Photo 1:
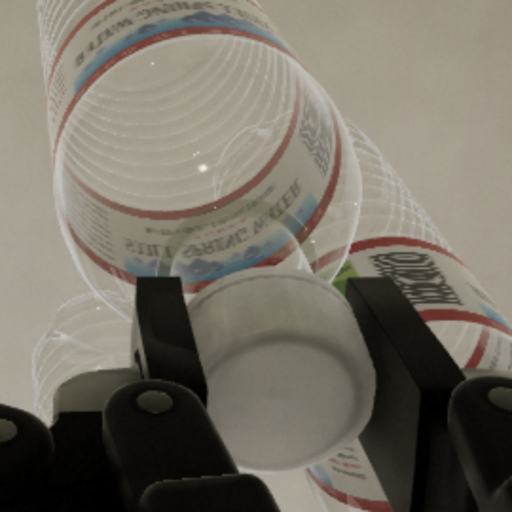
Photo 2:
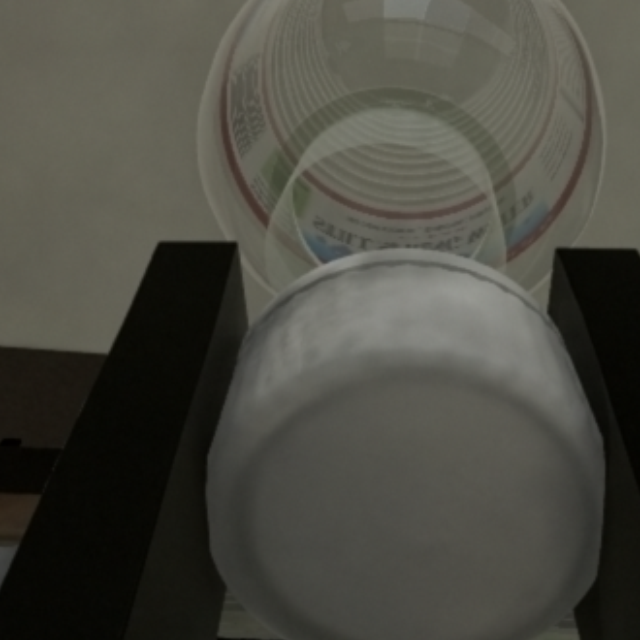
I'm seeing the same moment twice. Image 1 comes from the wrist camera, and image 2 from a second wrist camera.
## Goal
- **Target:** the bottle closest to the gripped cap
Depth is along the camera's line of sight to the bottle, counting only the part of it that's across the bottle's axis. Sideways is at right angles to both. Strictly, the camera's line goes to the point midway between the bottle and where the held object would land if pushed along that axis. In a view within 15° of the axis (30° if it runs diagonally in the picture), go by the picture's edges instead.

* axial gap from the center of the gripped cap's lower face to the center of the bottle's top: 29.0 mm
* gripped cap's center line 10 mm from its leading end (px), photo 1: (275, 383)
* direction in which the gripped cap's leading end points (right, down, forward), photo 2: [0.02, -0.31, 0.95]
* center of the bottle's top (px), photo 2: (390, 211)
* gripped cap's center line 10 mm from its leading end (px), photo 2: (404, 481)
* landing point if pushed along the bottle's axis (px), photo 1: (227, 247)

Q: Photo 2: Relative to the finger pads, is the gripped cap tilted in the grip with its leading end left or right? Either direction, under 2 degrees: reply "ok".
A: ok
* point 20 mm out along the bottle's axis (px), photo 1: (262, 340)
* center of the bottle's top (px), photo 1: (237, 275)
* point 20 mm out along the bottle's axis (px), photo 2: (380, 287)
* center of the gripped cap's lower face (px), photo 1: (263, 343)

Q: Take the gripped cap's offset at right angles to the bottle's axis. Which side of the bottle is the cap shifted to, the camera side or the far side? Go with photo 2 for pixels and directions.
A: The far side, 5.7 mm.

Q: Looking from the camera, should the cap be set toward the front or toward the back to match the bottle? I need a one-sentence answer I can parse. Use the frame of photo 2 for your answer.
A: It should be set toward the front.

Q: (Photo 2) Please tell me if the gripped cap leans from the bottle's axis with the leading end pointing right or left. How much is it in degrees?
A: 3 degrees left

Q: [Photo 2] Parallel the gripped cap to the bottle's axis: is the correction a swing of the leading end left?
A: no
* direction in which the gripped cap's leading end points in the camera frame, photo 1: [-0.01, -0.44, 0.90]
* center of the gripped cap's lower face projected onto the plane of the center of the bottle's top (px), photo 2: (409, 258)
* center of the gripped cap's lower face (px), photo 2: (401, 399)

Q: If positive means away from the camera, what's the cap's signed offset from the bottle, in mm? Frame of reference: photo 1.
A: -6.3 mm
